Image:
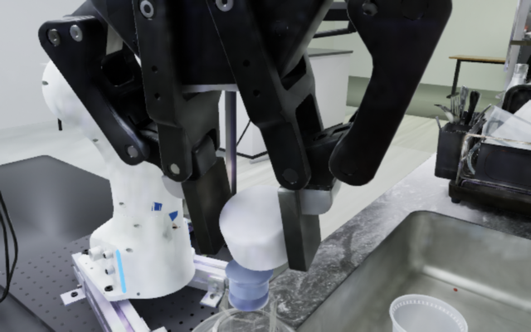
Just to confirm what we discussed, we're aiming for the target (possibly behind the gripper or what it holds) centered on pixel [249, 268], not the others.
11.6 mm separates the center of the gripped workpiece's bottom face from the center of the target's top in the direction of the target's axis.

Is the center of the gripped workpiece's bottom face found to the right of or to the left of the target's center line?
Right

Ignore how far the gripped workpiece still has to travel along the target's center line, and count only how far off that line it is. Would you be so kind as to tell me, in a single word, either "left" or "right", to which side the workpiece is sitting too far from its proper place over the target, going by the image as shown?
right

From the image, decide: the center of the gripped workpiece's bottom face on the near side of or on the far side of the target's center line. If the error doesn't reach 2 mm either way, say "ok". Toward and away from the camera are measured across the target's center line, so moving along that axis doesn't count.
Far side

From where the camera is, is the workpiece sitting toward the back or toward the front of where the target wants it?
back

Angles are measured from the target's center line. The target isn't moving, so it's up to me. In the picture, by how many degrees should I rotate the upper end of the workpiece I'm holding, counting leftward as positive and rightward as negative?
-14°

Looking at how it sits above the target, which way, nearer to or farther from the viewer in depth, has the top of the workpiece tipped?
Toward the viewer

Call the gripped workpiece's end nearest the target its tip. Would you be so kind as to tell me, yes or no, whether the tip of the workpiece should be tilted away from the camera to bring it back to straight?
No

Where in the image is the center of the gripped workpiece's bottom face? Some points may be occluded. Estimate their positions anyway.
(265, 238)

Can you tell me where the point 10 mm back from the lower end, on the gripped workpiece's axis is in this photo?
(260, 223)

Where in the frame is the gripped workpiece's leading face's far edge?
(262, 210)

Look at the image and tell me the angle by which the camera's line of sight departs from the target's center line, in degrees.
56

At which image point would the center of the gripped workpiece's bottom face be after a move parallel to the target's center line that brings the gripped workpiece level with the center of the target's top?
(265, 261)
